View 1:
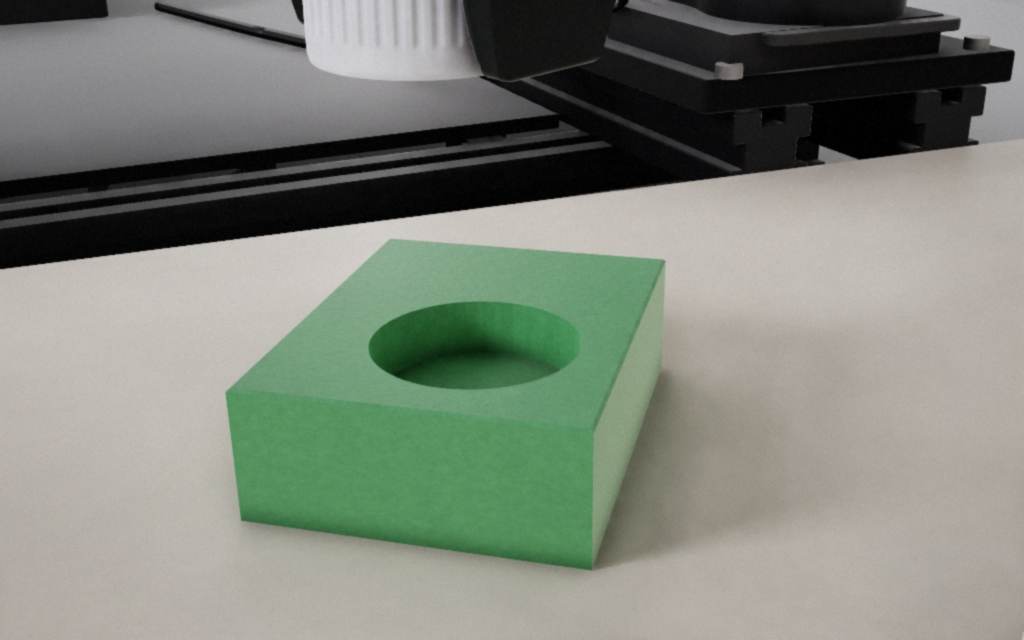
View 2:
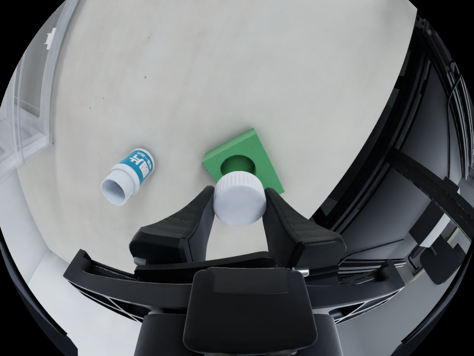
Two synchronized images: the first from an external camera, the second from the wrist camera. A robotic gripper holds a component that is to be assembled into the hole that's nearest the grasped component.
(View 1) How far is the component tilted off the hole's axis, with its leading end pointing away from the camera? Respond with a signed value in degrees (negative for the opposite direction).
2
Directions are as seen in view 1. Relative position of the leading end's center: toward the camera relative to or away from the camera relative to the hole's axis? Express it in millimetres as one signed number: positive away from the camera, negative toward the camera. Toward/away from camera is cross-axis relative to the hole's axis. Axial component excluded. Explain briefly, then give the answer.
View 1: leading end at (425, 53), hole at (475, 341)
View 2: leading end at (239, 192), hole at (238, 171)
Let g be the gap along the axis, d the offset away from view 1's camera, and s the offset to the right in view 1
s ≈ -6.5 mm
In view 1 it looks 44.3 mm out along the axis: 0.91 g + 0.41 d + 0.01 s = 44.3
In view 2 it looks -0.6 mm across the axis (right is positive): 0.67 d - 0.74 s = -0.6
Solving: g = 52.4 mm, d = -8.1 mm
Answer: -8.1
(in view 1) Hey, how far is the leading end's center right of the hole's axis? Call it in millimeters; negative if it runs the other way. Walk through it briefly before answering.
Leading end at (425, 53), hole at (475, 341)
Gap along the axis ≈ 52.4 mm
Pushed straight in, it lands at (438, 362)
Its miss has a component of 37.4 px left
Scale that way ≈ 5.75 px/mm
Offset = 37.4 / 5.75 = 6.5 mm
Answer: -6.5
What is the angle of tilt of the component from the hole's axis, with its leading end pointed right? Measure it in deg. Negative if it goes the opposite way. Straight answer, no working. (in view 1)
0
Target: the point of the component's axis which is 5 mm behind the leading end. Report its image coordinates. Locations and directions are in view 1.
(424, 20)
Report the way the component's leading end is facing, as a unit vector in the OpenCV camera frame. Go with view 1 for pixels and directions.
[0.01, 0.91, 0.42]
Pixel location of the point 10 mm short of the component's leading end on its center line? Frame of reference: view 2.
(239, 200)
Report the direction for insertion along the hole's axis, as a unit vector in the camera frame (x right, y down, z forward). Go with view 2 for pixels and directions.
[-0.04, -0.50, 0.87]
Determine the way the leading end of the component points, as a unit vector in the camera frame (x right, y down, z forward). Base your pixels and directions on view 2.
[-0.02, -0.48, 0.88]
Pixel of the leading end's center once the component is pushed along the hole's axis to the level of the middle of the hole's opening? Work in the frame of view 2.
(236, 162)
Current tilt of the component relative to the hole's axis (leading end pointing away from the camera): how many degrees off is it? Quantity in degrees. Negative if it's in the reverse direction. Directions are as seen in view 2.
1
